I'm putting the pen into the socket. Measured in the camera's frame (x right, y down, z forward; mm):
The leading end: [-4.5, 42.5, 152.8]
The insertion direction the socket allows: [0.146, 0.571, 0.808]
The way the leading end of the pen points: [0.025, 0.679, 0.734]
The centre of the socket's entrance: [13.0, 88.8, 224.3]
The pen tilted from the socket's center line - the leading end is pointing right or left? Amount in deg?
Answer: 7° left
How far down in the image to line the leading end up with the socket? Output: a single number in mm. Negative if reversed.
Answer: -3.6
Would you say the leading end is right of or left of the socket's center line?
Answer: left
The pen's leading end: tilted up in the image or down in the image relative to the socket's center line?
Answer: down
